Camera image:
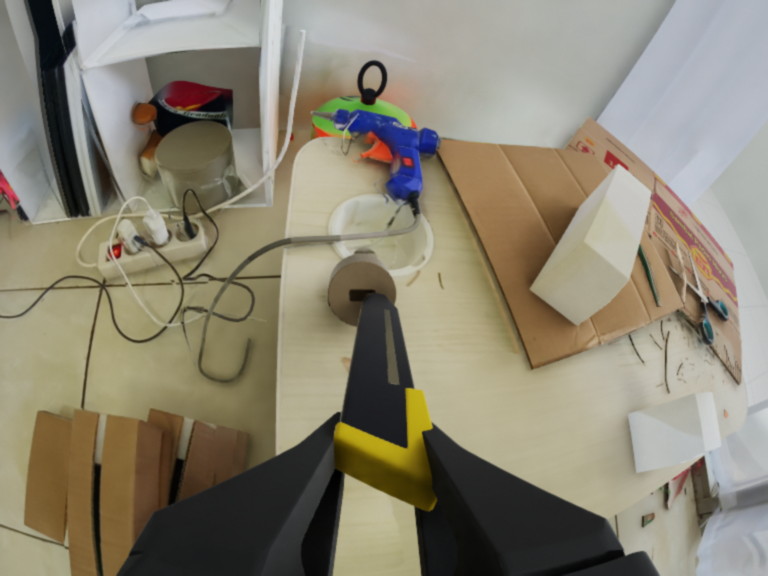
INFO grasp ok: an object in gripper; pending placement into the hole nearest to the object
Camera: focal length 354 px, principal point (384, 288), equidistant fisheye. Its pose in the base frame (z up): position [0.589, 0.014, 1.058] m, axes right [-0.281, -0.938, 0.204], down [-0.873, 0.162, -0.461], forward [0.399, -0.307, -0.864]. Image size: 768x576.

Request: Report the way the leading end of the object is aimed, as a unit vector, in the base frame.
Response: [0.65, -0.33, -0.69]
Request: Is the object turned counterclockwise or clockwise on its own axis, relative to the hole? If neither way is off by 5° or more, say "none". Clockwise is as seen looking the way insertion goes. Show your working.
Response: Across its leading end, its midline runs from (371, 294) to (386, 297)
Matched to the hole, that would run from (371, 295) to (386, 295)
So it's rolled about 10° clockwise
So: Clockwise
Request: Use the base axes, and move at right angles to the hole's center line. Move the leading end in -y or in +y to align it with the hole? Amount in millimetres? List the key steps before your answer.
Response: Move right ≈ -9.1 mm, along [-0.05, -0.96, 0.27]
Move away from the camera ≈ -1.8 mm, along [-0.76, -0.14, -0.64]
y: -9.1 × -0.96 + -1.8 × -0.14 = 9.0 mm
So: +y, 9.0 mm
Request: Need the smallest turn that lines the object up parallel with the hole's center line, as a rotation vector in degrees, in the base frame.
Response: [4, 1, 3]
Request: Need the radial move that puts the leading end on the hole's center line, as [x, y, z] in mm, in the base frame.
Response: [1.8, 9.0, -1.3]
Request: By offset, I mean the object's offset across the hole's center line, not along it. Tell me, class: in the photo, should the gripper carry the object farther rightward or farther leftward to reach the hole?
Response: It should carry it farther leftward.
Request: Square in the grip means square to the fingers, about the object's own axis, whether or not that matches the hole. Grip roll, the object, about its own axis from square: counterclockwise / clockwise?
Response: Clockwise
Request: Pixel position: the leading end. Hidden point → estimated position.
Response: (378, 295)
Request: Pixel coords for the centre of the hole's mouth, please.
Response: (362, 295)
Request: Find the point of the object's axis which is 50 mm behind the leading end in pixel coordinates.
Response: (378, 332)
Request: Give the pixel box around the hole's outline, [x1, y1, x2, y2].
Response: [348, 289, 375, 301]
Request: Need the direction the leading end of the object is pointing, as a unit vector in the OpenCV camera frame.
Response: [-0.02, -0.30, 0.95]
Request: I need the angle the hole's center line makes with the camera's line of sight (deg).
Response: 18°
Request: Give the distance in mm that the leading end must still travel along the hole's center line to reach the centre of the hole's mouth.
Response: 2.1 mm
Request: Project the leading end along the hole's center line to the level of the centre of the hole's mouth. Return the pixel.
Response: (378, 294)
